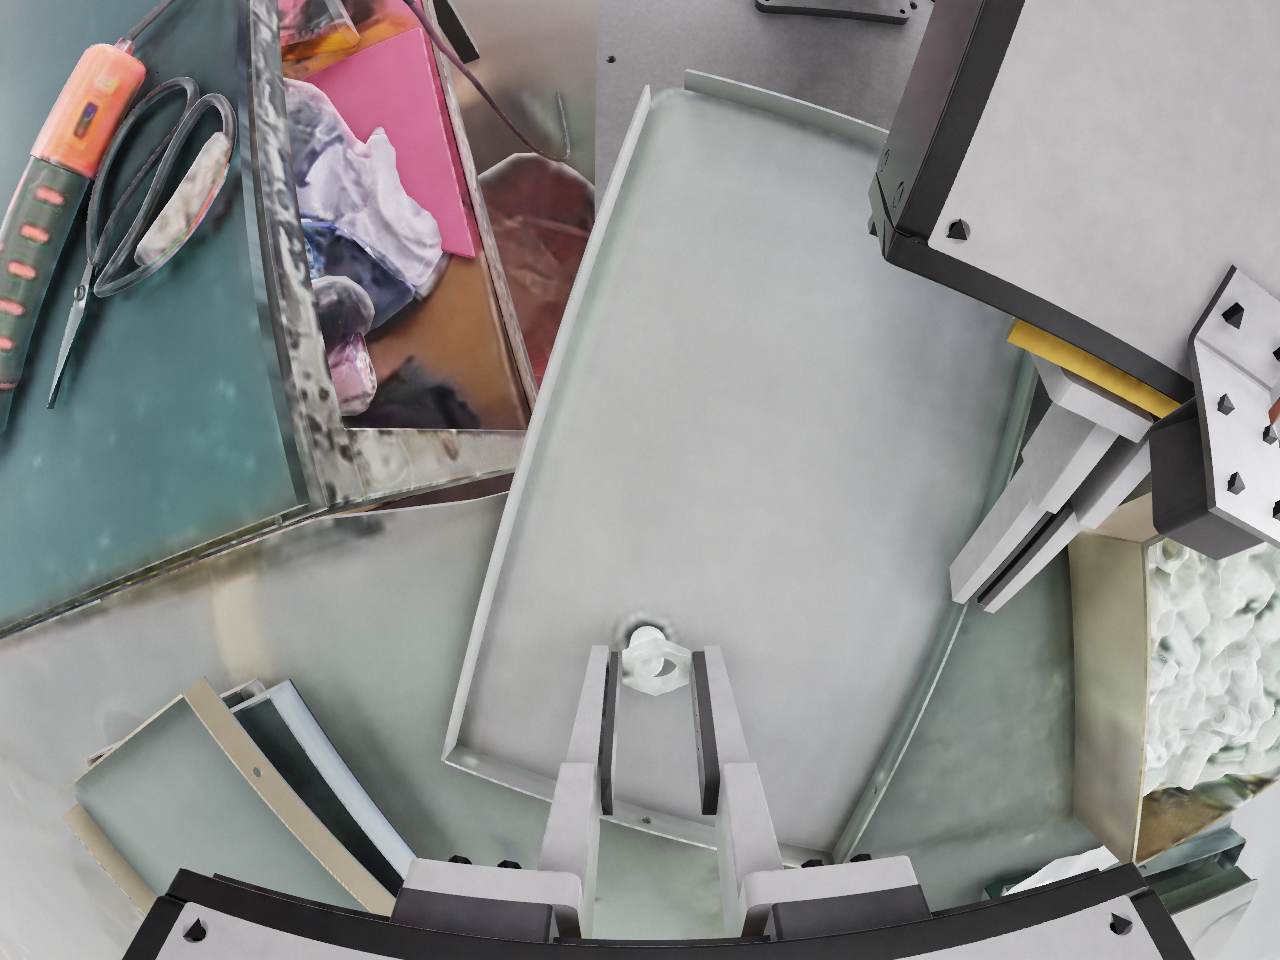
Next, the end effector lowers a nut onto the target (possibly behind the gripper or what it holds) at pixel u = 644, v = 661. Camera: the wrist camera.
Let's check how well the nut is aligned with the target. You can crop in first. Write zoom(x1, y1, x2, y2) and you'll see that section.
zoom(600, 560, 770, 730)
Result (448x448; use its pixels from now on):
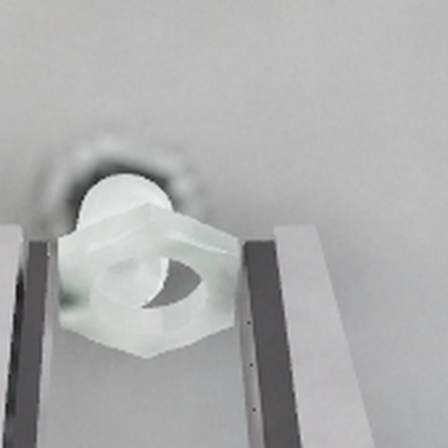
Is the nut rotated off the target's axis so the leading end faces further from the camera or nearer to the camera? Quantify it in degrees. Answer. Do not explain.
Nearer, 25°
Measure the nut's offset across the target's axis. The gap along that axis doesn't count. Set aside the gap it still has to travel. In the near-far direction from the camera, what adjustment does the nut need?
Move it farther from the camera.
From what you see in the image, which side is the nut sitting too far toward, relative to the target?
The right
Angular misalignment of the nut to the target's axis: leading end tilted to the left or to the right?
Left
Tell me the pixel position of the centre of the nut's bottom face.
(147, 269)
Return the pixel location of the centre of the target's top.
(117, 268)
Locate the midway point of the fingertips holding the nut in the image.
(147, 286)
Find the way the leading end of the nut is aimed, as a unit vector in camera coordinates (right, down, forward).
[0.00, -0.50, 0.87]
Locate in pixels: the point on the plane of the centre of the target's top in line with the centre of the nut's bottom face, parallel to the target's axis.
(155, 206)
